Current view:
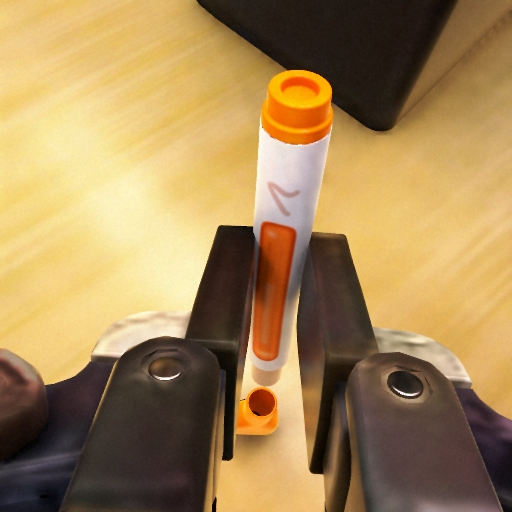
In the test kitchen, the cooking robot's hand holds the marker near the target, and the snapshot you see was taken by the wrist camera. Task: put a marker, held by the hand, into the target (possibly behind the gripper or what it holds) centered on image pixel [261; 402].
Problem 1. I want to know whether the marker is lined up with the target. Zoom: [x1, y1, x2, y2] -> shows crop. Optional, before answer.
[200, 310, 320, 430]
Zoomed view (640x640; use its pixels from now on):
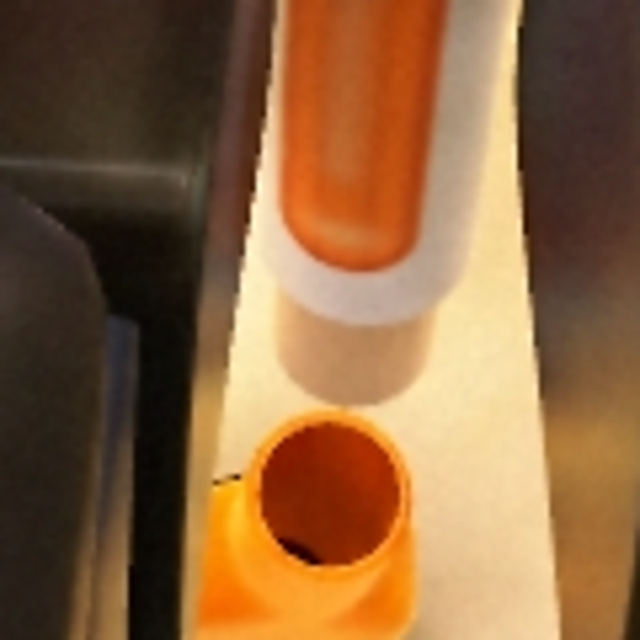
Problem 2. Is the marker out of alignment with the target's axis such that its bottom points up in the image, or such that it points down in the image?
down
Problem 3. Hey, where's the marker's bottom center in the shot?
[344, 396]
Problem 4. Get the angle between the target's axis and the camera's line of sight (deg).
11°
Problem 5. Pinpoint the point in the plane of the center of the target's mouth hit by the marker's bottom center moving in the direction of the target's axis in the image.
[284, 514]
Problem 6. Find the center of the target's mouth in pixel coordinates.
[329, 494]
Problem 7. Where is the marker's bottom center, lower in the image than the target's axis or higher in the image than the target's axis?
lower
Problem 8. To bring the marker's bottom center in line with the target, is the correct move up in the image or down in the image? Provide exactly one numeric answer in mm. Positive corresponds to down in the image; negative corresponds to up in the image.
-1
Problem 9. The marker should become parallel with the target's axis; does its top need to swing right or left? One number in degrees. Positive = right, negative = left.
+3
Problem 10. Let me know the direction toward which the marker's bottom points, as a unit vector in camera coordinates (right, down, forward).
[-0.04, 0.61, 0.79]
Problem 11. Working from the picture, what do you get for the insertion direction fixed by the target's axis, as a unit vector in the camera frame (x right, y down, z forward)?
[-0.09, 0.42, 0.90]
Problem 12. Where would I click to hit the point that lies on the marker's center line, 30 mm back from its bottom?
[383, 96]
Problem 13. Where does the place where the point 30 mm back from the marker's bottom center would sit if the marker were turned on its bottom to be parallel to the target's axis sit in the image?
[420, 246]
